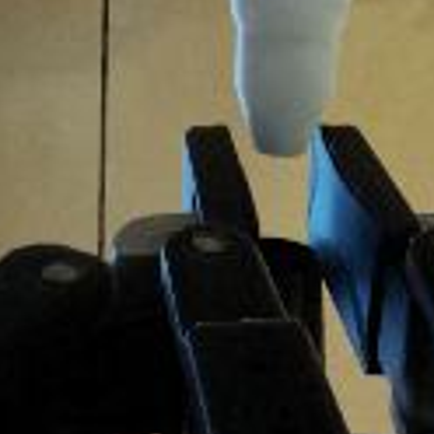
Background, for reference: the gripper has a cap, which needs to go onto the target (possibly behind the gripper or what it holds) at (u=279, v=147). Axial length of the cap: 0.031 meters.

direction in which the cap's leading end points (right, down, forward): [0.02, -0.98, -0.19]
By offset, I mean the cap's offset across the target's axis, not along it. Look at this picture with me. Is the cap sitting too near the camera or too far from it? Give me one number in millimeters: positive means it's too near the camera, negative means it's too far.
-3 mm
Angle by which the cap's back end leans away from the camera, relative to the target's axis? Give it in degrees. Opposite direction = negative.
-5
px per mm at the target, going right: 6.8
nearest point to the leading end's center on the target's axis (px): [272, 261]
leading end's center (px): [272, 254]
